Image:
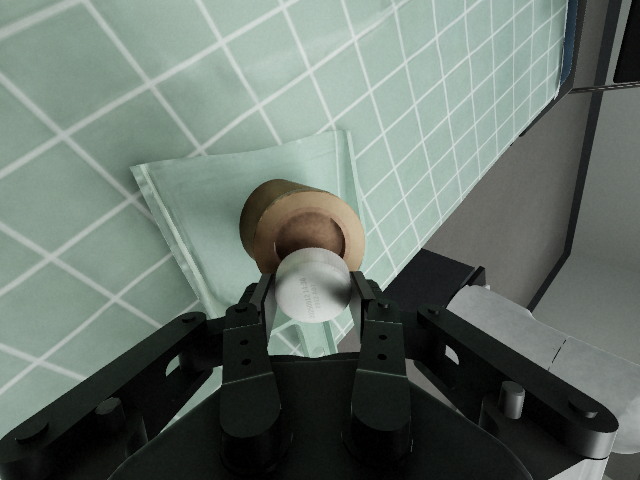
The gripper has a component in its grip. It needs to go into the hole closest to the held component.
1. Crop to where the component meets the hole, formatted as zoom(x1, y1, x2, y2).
zoom(220, 150, 410, 340)
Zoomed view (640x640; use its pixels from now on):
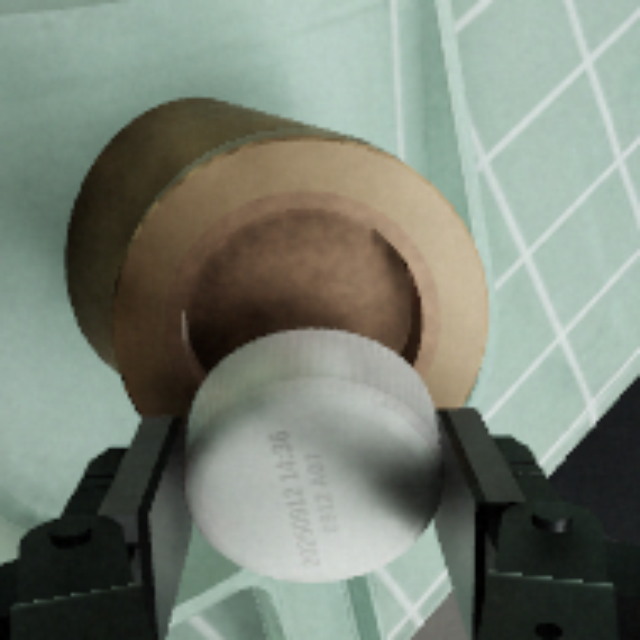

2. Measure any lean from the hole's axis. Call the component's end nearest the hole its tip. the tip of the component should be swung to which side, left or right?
left

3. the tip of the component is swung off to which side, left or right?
right

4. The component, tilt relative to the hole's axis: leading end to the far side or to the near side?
near side

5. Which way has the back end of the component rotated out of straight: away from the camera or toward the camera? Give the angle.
Away from the camera, 14°

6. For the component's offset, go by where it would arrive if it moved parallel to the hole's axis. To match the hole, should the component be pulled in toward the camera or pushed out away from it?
Pulled in

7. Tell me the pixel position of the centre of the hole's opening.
(304, 327)

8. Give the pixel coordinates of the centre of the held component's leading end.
(312, 430)

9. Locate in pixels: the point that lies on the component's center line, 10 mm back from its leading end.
(313, 469)

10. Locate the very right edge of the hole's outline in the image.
(421, 301)

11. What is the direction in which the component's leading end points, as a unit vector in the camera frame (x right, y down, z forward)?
[-0.04, -0.52, 0.86]

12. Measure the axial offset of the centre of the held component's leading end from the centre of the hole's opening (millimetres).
12.1 mm

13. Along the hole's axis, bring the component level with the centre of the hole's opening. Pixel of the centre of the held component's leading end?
(307, 403)

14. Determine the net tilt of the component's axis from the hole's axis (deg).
16°

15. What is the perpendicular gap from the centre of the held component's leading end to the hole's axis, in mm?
14.4 mm
